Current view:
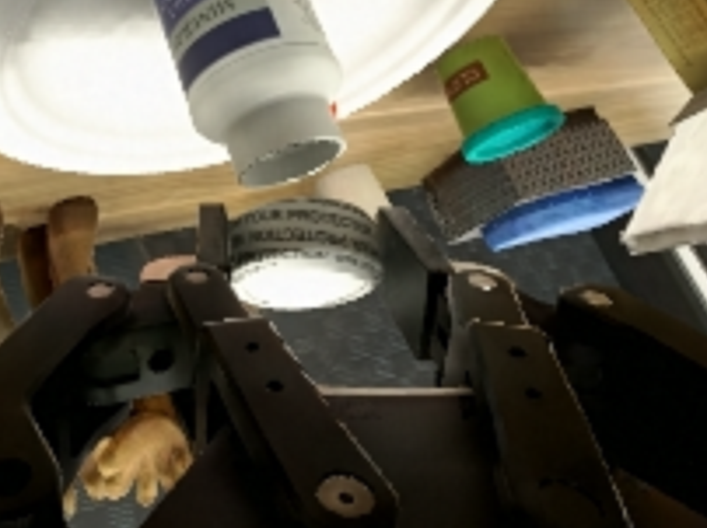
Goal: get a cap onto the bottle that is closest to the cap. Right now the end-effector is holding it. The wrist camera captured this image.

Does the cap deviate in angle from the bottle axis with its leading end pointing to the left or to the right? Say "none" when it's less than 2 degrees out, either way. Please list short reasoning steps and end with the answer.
Leading end at (297, 229)
10 mm back along its center line: (302, 264)
If it were straight, that would be at (311, 265)
The difference has a component of 8.1 px to the left
At about 3.89 px/mm, that's 8.1 / 3.89 = 2.1 mm
Its back end leans asin(2.1 / 10) = 12° that way, so its leading end points to the right
Answer: right
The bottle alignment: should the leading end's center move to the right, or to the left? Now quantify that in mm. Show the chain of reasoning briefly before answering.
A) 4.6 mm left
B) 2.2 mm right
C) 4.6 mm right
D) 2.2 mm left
Leading end at (297, 229), bottle at (291, 164)
Gap along the axis ≈ 18.7 mm
Pushed straight on, it lands at (274, 166)
Its miss has a component of 16.5 px to the left
Scale that way ≈ 3.6 px/mm
Offset = 16.5 / 3.6 = 4.6 mm
Answer: C
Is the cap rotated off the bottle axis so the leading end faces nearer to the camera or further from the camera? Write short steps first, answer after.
If it were straight, the cap would be seen about 78° from end-on
It's seen about 64° from end-on
Its back end leans 78 - 64 = 14° nearer to the camera, so its leading end points further from the camera
Answer: further
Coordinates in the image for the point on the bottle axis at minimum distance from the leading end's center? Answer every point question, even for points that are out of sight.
(315, 226)
